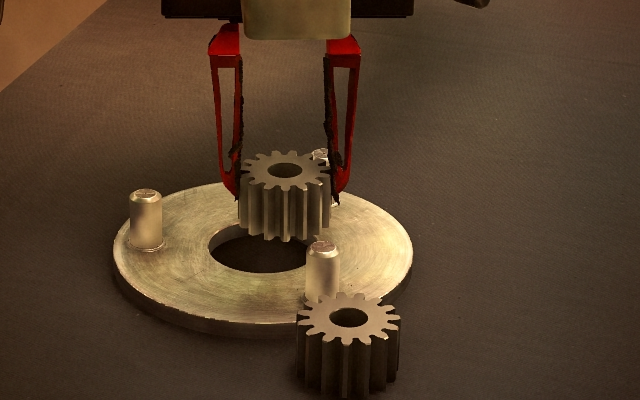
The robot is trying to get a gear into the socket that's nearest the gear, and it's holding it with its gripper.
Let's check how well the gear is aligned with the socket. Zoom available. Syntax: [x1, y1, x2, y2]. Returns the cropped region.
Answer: [190, 150, 430, 390]
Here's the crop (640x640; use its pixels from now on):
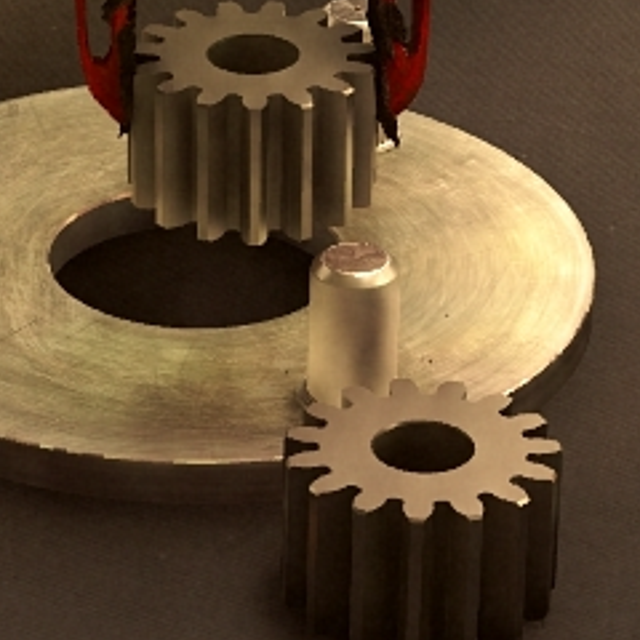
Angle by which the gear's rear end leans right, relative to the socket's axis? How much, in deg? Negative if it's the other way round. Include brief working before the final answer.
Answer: Bottom at (252, 187)
20 mm back along its center line: (252, 81)
If it were straight, that would be at (254, 81)
The difference has a component of 1.5 px left
At about 5.96 px/mm, that's 1.5 / 5.96 = 0.3 mm
Its rear end leans asin(0.3 / 20) = 1° that way, so its bottom points right
Answer: -1
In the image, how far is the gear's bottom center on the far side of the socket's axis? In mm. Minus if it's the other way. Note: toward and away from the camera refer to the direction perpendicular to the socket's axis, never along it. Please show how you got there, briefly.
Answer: Bottom at (252, 187), socket at (196, 255)
Gap along the axis ≈ 15.1 mm
Pushed straight in, it lands at (251, 265)
Its miss has a component of 9.4 px towards the camera
Scale that way ≈ 2.78 px/mm
Offset = 9.4 / 2.78 = 3.4 mm
Answer: -3.4
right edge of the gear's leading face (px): (377, 187)
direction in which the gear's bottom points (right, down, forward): [-0.01, 0.89, 0.45]
